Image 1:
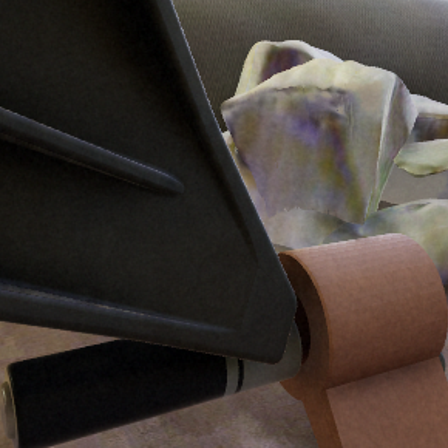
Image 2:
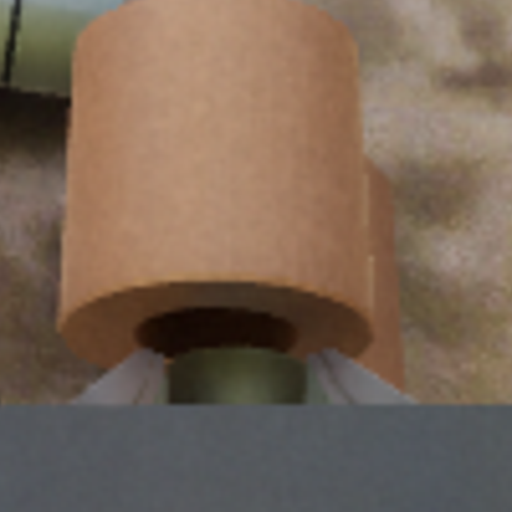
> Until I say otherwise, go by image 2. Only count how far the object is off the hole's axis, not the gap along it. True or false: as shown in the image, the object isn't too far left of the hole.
True

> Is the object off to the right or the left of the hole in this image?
The right

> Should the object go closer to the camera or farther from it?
Closer

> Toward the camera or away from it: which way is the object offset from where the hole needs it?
Away

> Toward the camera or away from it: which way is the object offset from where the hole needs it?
Away
